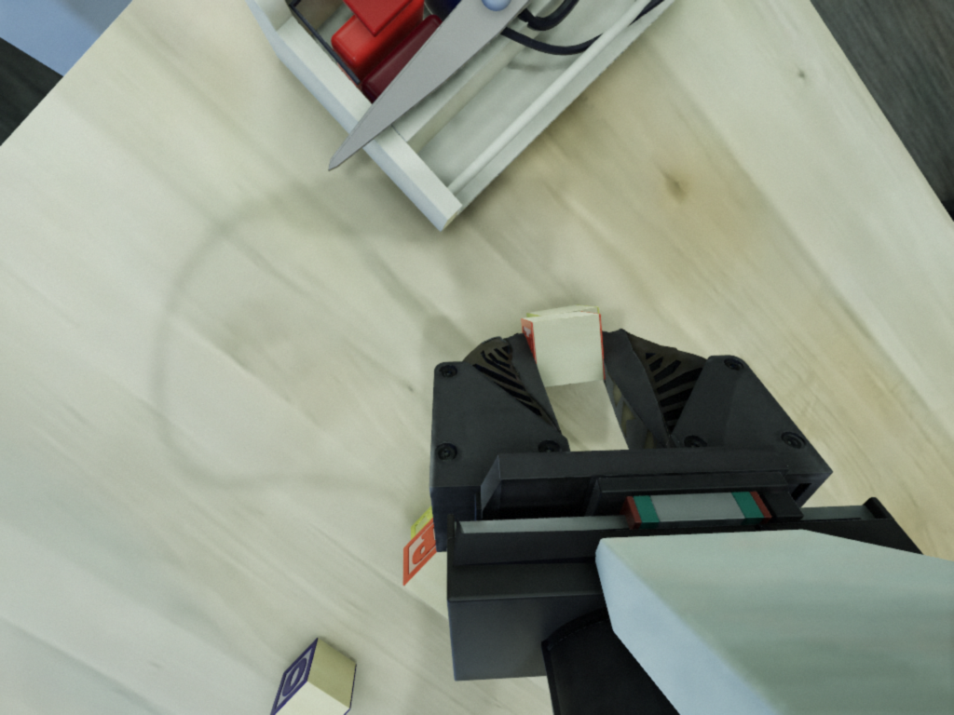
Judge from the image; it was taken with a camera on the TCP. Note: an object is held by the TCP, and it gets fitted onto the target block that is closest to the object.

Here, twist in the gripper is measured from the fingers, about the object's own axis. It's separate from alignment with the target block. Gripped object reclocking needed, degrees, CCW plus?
-6°

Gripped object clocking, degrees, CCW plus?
+6°

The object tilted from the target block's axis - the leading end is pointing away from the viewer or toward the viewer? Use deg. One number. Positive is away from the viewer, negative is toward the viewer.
6

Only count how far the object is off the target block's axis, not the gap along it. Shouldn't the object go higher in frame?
Yes

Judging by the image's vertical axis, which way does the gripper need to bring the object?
Up

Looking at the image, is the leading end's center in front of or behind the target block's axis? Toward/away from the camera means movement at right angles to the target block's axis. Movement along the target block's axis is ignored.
In front

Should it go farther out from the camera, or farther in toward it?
Farther out from the camera, 10 mm.

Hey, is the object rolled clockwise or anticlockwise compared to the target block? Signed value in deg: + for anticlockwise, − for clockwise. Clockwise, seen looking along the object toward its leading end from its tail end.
-2

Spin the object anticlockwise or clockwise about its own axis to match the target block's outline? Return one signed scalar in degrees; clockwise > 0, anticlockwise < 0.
-2
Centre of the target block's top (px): (573, 339)
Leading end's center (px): (553, 343)
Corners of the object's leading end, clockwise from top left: (520, 318), (581, 311), (585, 368), (526, 375)
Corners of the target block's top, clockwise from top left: (541, 316), (599, 306), (604, 362), (548, 372)
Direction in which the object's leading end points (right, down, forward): [-0.05, -0.14, 0.99]
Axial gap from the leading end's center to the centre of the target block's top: 3 mm
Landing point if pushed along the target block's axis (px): (551, 343)
